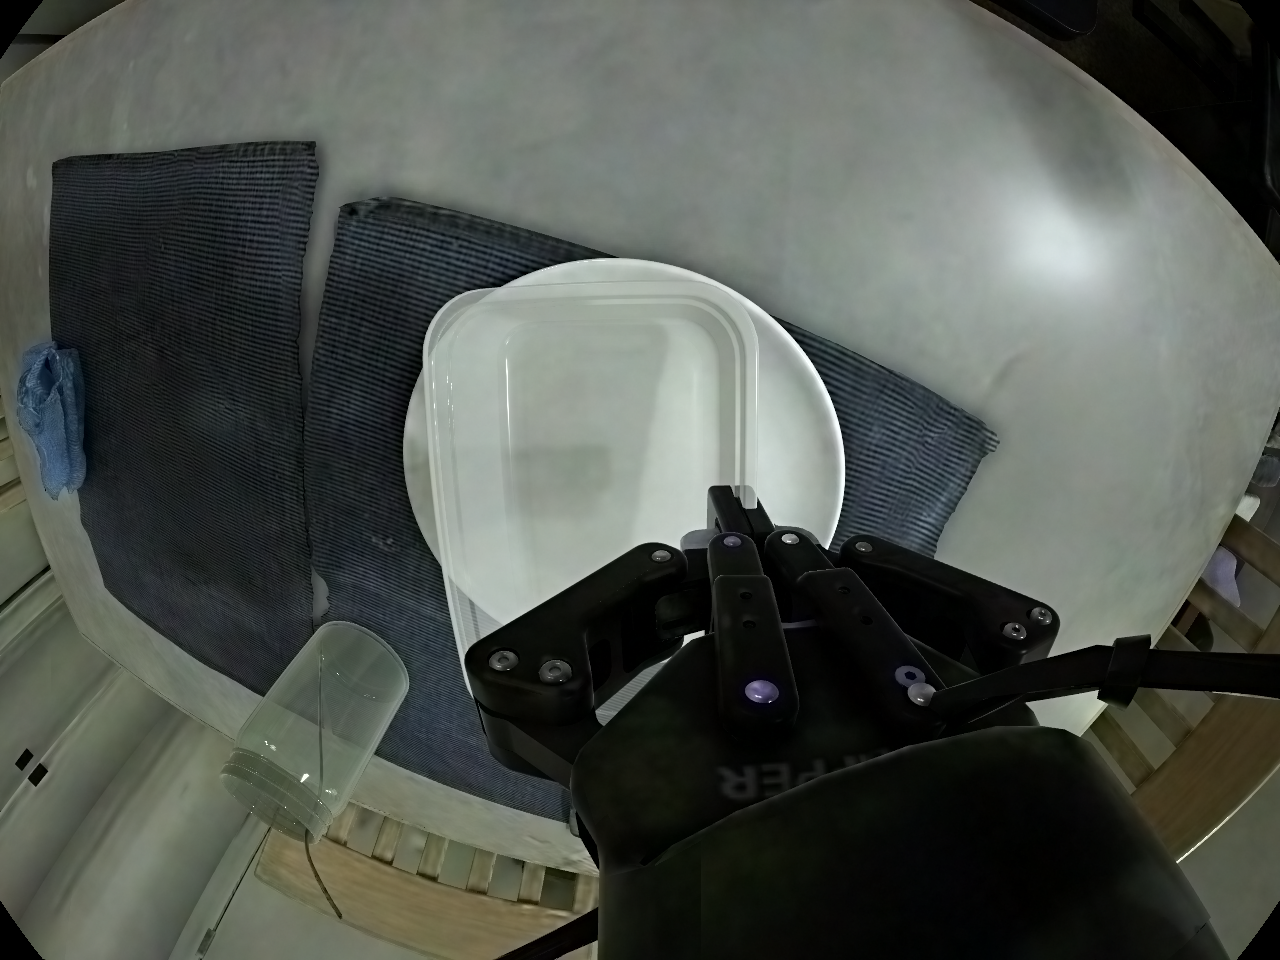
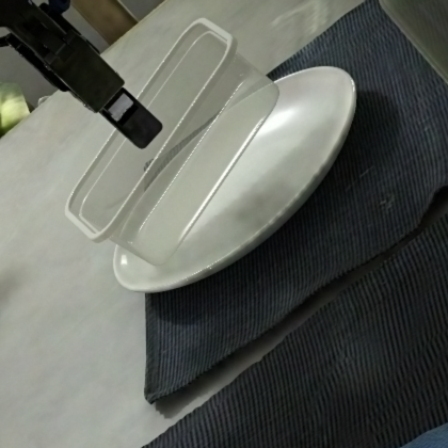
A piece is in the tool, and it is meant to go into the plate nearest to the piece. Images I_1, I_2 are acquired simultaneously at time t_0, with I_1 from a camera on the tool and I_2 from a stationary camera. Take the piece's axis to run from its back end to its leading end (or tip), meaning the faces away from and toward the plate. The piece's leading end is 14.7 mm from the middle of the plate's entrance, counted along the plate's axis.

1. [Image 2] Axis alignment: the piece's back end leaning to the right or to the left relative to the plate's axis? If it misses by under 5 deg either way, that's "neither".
left
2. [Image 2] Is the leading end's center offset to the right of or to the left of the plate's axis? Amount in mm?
8.2 mm left
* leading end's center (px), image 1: (612, 500)
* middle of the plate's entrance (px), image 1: (614, 500)
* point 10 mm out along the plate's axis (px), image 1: (611, 512)
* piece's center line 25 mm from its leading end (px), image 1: (603, 520)
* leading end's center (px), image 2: (208, 168)
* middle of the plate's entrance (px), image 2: (232, 175)
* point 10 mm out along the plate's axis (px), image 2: (222, 164)
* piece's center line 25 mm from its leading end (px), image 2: (177, 147)
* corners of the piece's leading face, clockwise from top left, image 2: (248, 70), (288, 90), (165, 270), (131, 241)
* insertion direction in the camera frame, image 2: [0.65, 0.67, 0.35]
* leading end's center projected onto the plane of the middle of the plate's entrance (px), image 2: (222, 183)
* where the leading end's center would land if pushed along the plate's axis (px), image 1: (617, 483)
